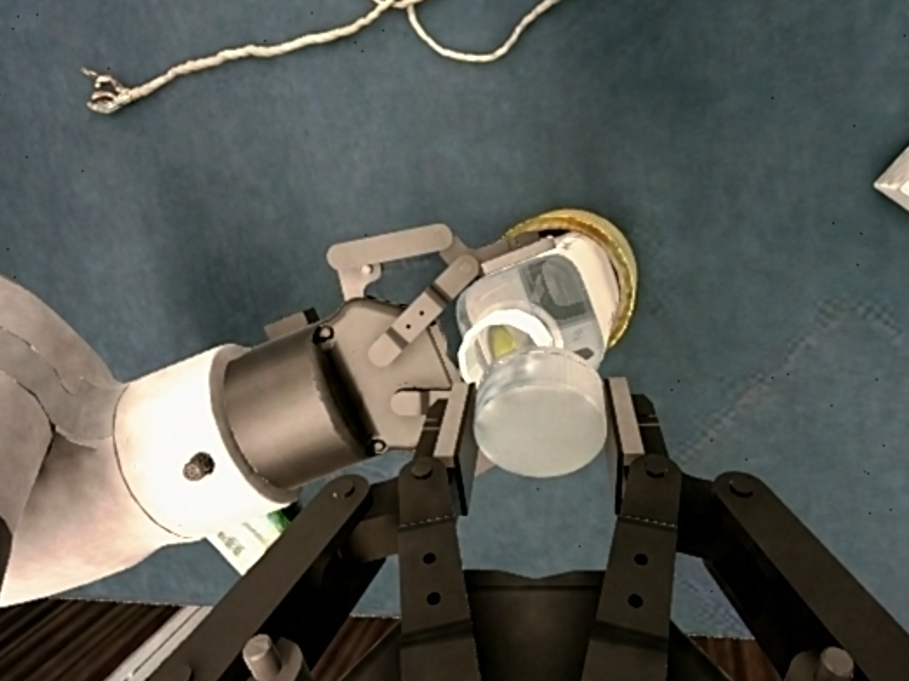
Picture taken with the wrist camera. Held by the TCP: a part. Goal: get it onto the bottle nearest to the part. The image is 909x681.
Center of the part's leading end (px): [540, 395]
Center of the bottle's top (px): [502, 363]
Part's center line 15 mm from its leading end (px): [539, 428]
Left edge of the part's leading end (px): [478, 396]
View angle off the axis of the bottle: 24°
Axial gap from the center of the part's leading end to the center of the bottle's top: 26 mm
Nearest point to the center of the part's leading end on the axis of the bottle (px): [482, 388]
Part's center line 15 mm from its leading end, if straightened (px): [530, 413]
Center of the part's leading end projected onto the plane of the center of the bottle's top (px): [553, 368]

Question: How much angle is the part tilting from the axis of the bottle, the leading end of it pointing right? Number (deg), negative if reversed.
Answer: -10

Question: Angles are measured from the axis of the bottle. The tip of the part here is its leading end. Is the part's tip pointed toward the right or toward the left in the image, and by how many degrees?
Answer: Toward the left, 10°

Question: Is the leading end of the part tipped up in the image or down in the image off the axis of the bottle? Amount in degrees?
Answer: Up, 19°

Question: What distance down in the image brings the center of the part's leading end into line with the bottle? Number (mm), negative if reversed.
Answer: 0
